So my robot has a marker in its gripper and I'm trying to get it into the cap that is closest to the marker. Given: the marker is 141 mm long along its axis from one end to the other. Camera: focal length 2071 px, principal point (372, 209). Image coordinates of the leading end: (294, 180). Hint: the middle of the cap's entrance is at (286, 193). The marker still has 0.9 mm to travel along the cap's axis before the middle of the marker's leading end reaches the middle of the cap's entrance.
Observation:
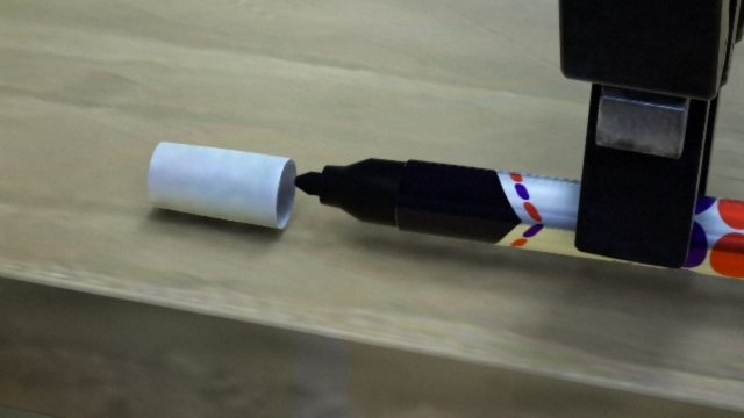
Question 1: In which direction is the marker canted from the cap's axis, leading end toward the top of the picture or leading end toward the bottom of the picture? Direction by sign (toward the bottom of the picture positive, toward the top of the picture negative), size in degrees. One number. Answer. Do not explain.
+1
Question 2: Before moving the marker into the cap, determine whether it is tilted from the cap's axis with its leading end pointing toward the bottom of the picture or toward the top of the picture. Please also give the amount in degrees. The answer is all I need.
Down, 1 degree
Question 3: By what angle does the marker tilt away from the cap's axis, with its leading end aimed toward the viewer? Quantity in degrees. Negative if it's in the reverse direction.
-1
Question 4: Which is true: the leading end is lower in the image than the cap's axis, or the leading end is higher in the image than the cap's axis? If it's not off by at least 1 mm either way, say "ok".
Higher
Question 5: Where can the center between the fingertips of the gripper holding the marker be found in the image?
(639, 237)
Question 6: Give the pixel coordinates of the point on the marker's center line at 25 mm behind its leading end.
(413, 196)
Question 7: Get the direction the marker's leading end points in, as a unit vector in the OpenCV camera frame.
[-0.96, -0.13, 0.23]
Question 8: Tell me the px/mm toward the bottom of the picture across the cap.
4.9
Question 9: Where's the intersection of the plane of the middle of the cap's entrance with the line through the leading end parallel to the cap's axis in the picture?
(289, 180)
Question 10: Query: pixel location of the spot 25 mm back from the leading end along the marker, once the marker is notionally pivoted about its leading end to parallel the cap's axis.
(414, 198)
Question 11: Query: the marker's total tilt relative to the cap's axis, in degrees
2 degrees
